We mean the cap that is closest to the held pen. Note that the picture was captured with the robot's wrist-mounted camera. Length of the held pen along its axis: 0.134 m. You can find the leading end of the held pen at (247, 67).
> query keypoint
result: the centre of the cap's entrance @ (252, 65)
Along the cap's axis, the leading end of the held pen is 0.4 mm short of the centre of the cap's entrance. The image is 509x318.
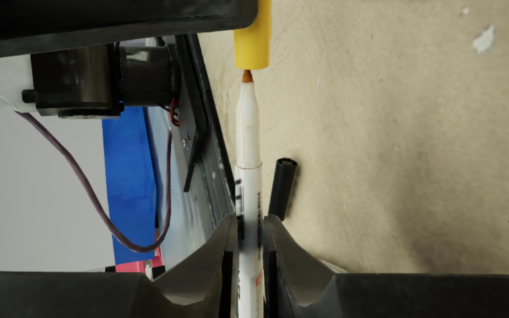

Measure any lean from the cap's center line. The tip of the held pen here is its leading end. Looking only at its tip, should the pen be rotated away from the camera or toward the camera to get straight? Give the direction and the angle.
Toward the camera, 3.2°
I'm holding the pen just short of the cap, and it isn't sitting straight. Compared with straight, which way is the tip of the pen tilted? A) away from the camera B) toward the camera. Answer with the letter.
A
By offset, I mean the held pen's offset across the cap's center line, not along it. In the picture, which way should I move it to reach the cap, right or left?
right
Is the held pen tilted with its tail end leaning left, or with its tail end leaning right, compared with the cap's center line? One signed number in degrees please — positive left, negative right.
0.7
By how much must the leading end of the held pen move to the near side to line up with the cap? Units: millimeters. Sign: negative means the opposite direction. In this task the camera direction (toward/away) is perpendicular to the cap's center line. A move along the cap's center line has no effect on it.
-0.7
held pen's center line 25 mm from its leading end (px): (248, 140)
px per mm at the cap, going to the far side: 0.9
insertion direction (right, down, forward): [-0.02, -0.88, -0.48]
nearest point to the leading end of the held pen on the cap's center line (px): (252, 66)
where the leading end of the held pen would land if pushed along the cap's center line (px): (247, 65)
